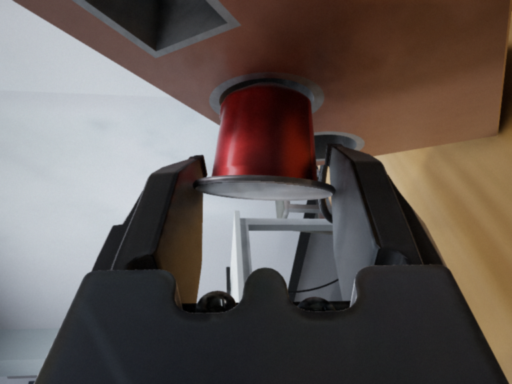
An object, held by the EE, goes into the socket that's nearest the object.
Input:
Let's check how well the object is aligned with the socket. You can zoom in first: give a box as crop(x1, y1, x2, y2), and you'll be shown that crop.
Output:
crop(140, 0, 390, 250)
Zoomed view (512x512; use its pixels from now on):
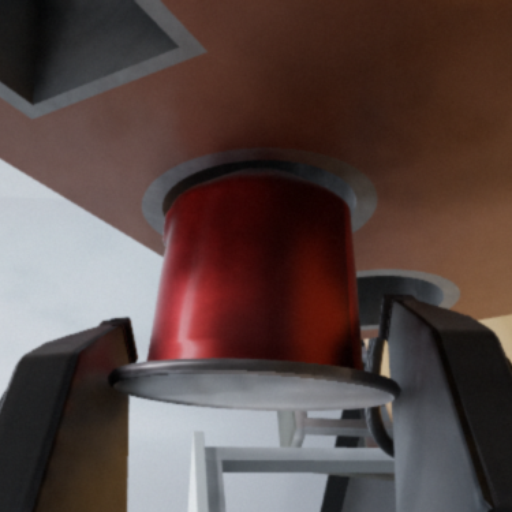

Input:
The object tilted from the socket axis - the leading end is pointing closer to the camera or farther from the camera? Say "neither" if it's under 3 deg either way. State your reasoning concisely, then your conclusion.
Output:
If it were straight, the object would be seen about 62° from end-on
It's seen about 68° from end-on
Its tail end leans 68 - 62 = 6° farther from the camera, so its leading end points closer to the camera
So: closer

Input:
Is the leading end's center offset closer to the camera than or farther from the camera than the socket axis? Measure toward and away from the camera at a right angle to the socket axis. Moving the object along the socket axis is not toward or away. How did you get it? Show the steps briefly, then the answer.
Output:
Leading end at [262, 184], socket at [259, 209]
Gap along the axis ≈ 1.8 mm
Pushed straight in, it lands at [262, 172]
Its miss has a component of 37.5 px closer to the camera
Scale that way ≈ 3.44 px/mm
Offset = 37.5 / 3.44 = 10.9 mm
So: closer

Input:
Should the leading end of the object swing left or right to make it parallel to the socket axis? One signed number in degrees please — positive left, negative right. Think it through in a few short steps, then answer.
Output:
Leading end at [262, 184]
20 mm back along its center line: [255, 333]
If it were straight, that would be at [265, 328]
The difference has a component of 10.1 px left
At about 7.83 px/mm, that's 10.1 / 7.83 = 1.3 mm
Its tail end leans asin(1.3 / 20) = 4° that way, so its leading end points right
So: 4
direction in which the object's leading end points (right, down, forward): [0.05, -0.99, 0.13]
